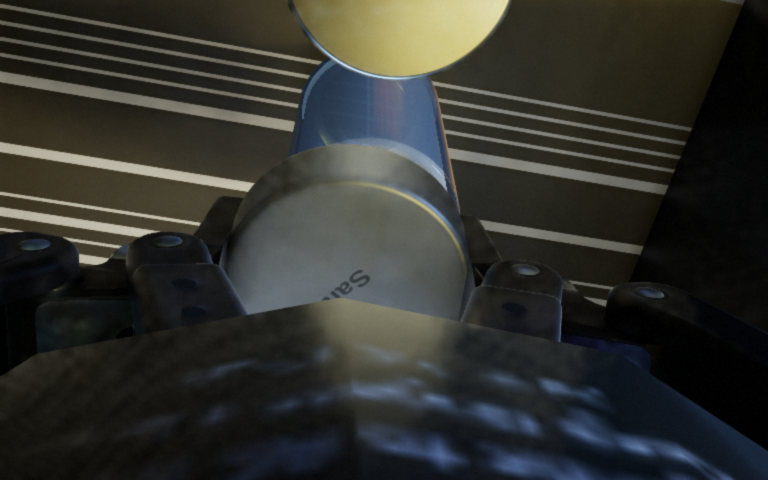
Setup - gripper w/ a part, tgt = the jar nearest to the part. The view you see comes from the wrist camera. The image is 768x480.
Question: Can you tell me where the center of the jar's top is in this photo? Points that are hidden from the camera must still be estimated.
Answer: (368, 227)
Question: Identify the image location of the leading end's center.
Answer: (349, 248)
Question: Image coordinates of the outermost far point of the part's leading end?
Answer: (347, 339)
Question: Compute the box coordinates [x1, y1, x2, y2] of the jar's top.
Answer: [278, 145, 457, 301]
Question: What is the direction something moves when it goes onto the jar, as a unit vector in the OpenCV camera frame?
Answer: [-0.01, -0.51, 0.86]
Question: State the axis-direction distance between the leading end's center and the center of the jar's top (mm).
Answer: 33
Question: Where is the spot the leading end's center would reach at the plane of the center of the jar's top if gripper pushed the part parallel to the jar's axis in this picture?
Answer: (352, 172)
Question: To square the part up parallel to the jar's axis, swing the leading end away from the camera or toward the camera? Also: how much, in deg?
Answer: 1 degree away
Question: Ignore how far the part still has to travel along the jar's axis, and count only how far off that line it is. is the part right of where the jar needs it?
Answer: no
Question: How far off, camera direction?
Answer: 14 mm too close to the camera.
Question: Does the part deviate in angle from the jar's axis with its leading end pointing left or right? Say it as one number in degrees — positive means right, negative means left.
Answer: 0
